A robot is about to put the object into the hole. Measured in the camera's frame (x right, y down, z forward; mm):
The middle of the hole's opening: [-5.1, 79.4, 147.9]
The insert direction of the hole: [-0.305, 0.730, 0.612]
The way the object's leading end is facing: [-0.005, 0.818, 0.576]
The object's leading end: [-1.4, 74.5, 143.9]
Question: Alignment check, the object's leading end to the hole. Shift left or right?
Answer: Left
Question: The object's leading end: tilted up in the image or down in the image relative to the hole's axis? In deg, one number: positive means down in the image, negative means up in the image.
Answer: 5
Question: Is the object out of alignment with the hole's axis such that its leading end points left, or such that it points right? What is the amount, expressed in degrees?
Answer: Right, 17 deg
